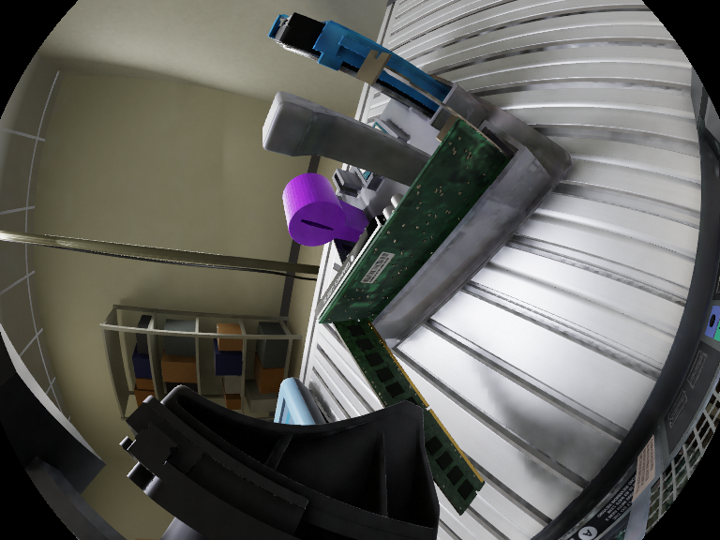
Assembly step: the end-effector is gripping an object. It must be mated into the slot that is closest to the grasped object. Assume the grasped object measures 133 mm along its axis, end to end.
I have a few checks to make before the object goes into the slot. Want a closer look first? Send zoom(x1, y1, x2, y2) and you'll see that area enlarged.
zoom(140, 190, 470, 520)
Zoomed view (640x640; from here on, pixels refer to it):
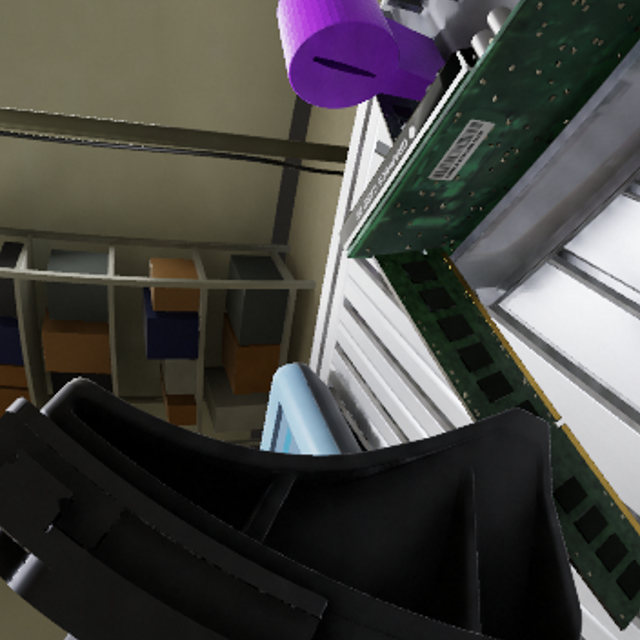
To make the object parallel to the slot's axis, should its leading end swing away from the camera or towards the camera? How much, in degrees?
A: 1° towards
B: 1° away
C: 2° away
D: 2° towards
C
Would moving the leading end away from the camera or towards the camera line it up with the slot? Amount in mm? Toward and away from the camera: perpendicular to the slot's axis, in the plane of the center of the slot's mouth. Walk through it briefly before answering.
Leading end at (409, 252), slot at (345, 67)
Gap along the axis ≈ 95.5 mm
Pushed straight in, it lands at (346, 67)
Its miss has a component of 0.5 px away from the camera
Scale that way ≈ 1.68 px/mm
Offset = 0.5 / 1.68 = 0.3 mm
So: 0.3 mm towards
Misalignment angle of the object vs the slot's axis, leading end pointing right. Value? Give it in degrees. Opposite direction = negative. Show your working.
Leading end at (409, 252)
50 mm back along its center line: (492, 379)
If it were straight, that would be at (460, 393)
The difference has a component of 35.4 px right
At about 3.42 px/mm, that's 35.4 / 3.42 = 10.4 mm
Its tail end leans asin(10.4 / 50) = 12° that way, so its leading end points left
So: -12
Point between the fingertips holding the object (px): (523, 420)
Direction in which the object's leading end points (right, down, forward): [-0.50, -0.68, 0.54]
